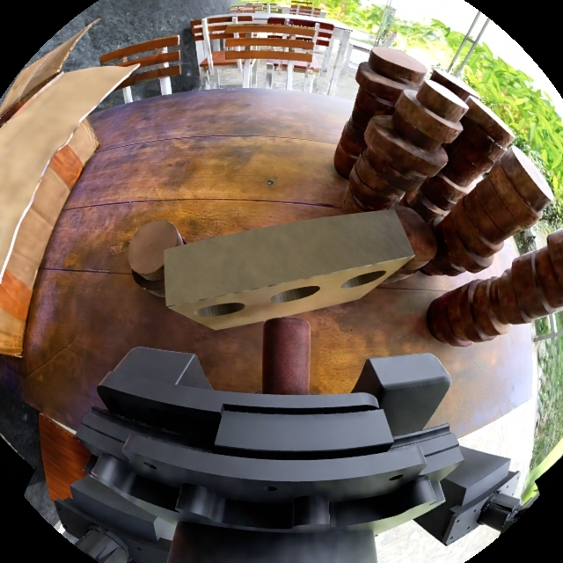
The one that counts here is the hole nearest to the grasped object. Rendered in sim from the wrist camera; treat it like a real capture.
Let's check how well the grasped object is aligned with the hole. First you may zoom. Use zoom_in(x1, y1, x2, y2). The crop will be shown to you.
zoom_in(230, 230, 420, 420)
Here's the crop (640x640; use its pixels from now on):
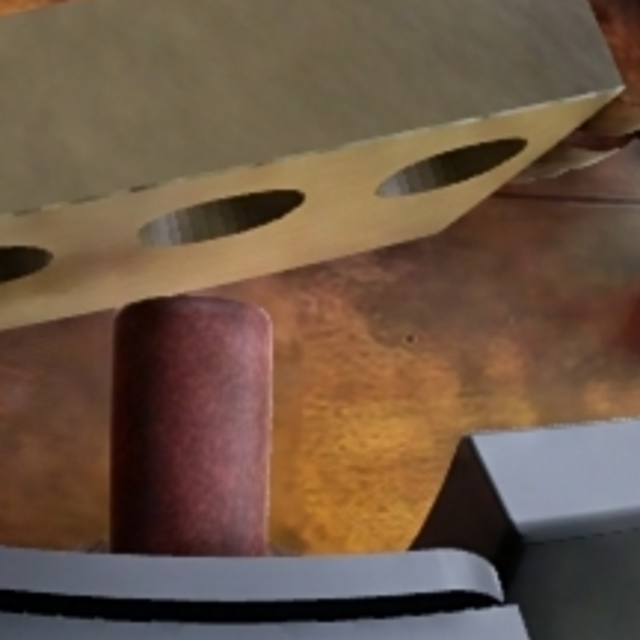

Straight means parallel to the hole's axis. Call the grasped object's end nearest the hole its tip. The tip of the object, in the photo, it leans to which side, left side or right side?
right

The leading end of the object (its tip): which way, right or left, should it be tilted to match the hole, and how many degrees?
Left, 14°

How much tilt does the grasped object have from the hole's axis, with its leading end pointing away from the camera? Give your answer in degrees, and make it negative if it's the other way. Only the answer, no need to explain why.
1

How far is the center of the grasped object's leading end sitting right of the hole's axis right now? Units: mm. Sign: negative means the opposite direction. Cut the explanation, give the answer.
-9.5

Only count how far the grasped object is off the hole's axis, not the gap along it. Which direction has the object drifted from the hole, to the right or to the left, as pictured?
It has drifted to the left.

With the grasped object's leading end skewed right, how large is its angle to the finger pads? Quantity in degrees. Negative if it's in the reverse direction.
0

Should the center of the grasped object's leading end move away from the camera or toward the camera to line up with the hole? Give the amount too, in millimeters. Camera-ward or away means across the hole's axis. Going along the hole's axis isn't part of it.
Hard to tell from this view: probably between 12.0 mm toward and 1.0 mm toward. I'd look again from closer, or from another side.
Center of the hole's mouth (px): [220, 220]
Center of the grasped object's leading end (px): [192, 303]
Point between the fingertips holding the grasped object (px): [183, 558]
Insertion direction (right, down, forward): [-0.22, -0.93, 0.30]
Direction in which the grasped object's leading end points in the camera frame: [0.02, -0.95, 0.31]
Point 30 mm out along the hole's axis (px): [256, 367]
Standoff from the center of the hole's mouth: 13.9 mm
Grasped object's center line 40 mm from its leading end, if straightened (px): [236, 494]
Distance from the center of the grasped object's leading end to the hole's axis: 12.0 mm
